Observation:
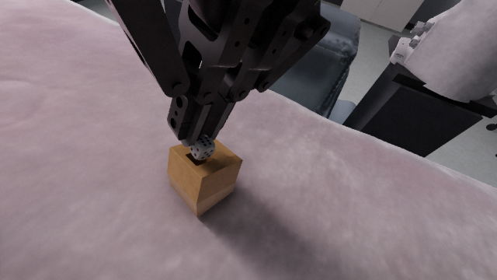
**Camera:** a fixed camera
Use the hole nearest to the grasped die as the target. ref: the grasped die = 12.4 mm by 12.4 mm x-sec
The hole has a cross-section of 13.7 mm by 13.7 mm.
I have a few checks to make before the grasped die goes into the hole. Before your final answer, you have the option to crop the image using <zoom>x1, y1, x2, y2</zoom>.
<zoom>150, 90, 250, 190</zoom>
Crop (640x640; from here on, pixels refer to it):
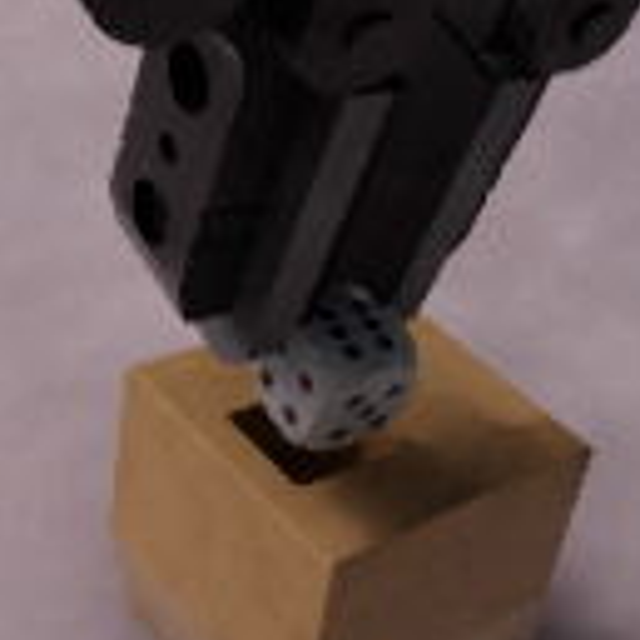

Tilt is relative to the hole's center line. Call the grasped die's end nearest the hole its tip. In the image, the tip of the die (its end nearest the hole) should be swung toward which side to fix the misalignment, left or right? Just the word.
right

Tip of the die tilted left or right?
Left

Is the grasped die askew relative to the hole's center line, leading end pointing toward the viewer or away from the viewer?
Away

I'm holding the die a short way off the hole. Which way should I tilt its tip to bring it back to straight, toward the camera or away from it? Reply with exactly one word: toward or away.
toward
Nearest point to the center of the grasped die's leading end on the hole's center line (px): x=318, y=406
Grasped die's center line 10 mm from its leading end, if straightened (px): x=333, y=328
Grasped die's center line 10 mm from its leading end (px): x=347, y=344
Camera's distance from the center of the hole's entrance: 14.7 cm
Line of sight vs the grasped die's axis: 44°
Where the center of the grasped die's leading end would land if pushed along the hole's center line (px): x=313, y=430
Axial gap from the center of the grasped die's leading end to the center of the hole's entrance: 3 mm
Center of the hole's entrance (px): x=313, y=431

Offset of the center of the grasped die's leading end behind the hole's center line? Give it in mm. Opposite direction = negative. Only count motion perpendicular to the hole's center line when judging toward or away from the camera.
0
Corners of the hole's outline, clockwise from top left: x=223, y=415, x=325, y=381, x=401, y=447, x=299, y=487
